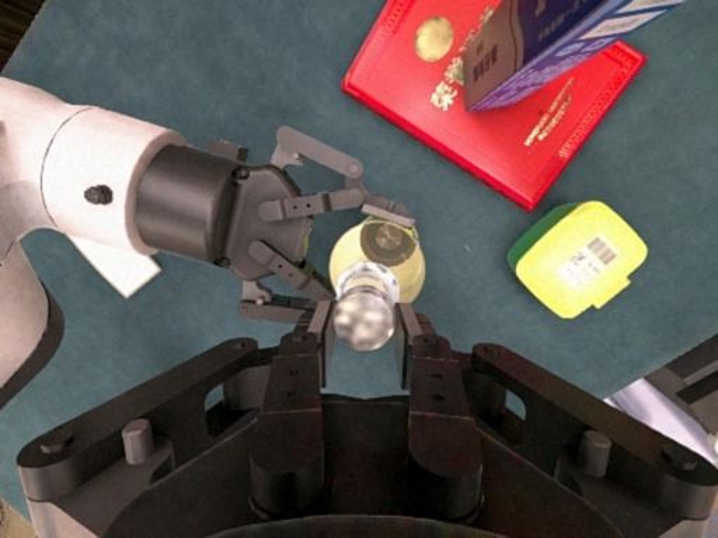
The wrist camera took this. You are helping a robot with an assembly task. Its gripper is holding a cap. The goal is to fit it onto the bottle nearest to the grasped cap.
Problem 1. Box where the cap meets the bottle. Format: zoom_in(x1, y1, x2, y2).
zoom_in(310, 250, 460, 400)
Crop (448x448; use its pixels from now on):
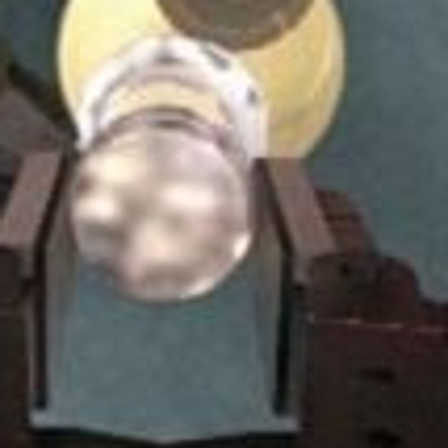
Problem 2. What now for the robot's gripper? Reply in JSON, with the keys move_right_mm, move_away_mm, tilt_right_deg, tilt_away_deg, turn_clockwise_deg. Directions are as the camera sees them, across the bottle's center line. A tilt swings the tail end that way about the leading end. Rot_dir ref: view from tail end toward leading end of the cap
{"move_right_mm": -1.8, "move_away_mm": -5.5, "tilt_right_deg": -4, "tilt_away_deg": 9, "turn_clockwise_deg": 0}
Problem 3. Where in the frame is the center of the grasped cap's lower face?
(163, 192)
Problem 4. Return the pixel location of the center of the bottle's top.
(164, 150)
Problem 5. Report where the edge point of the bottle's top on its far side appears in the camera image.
(142, 220)
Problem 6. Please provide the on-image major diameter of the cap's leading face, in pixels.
180 px
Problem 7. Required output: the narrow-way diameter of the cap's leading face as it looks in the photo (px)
173 px
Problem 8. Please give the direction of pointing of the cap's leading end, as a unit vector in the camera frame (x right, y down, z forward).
[0.02, -0.11, 0.99]
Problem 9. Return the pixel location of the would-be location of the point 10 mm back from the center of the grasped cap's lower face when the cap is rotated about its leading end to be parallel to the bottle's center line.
(155, 216)
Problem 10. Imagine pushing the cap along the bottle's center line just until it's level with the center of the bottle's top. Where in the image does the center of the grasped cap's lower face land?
(165, 184)
